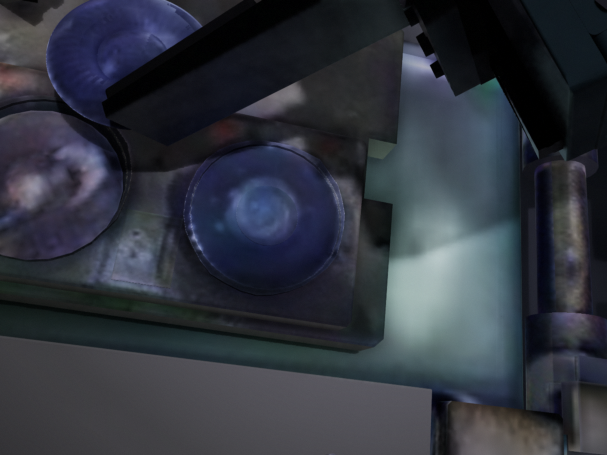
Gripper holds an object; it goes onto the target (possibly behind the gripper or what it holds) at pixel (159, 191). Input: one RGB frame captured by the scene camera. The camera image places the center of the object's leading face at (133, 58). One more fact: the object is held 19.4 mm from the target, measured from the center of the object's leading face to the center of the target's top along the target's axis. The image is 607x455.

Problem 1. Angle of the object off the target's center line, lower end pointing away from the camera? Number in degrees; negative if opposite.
-5

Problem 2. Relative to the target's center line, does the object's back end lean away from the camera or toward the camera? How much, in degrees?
Away, 5°

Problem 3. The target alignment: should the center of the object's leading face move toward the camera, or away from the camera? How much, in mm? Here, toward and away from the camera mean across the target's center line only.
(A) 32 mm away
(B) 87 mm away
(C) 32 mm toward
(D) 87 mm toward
C

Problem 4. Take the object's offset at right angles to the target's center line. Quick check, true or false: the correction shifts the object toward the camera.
True

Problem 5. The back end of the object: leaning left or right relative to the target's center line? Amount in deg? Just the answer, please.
Left, 2°

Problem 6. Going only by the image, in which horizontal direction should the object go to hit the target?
Rightward

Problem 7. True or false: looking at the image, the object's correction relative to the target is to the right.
True
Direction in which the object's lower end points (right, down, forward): [-0.19, 0.37, 0.91]
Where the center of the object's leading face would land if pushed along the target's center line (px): (136, 93)
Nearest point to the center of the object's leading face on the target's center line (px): (159, 166)
